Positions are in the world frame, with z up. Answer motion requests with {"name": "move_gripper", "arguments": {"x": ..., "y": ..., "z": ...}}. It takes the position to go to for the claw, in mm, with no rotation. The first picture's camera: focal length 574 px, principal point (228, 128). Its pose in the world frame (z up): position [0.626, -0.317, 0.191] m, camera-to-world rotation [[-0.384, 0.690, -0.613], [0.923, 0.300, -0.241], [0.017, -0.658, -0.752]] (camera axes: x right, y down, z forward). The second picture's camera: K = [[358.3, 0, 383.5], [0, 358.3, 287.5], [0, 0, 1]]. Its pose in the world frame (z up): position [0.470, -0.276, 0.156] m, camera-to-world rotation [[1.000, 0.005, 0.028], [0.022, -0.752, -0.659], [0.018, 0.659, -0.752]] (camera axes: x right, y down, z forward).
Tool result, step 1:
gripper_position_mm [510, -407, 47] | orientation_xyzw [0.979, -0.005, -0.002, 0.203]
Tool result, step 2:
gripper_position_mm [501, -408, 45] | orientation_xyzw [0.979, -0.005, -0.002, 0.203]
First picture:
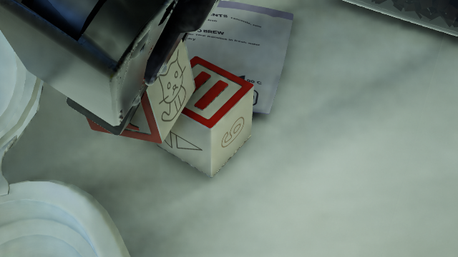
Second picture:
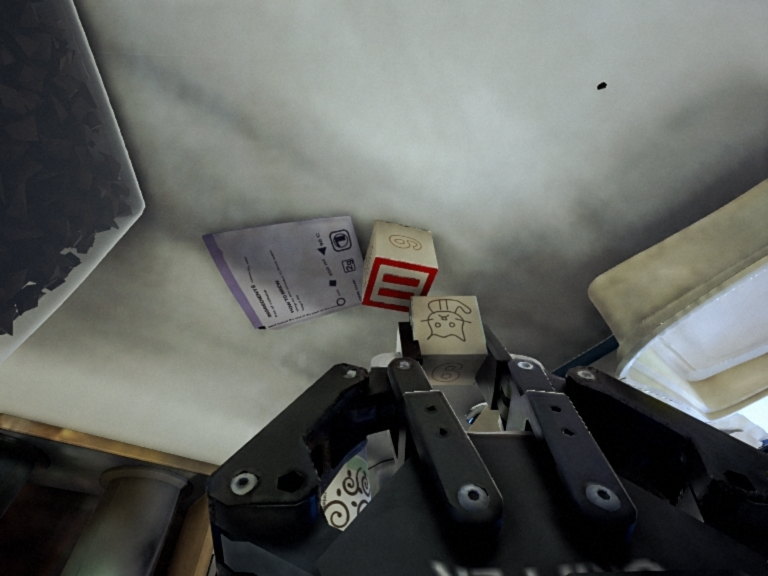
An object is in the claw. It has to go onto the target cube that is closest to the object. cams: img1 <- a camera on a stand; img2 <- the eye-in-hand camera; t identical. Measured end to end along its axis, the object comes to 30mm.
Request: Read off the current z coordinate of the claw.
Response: 45 mm
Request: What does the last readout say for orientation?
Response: [0.979, -0.005, -0.002, 0.203]
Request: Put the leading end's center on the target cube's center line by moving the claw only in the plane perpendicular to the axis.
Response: {"name": "move_gripper", "arguments": {"x": 481, "y": -394, "z": 45}}
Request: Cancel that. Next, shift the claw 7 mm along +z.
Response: {"name": "move_gripper", "arguments": {"x": 501, "y": -408, "z": 52}}
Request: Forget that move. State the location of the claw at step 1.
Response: [510, -407, 47]
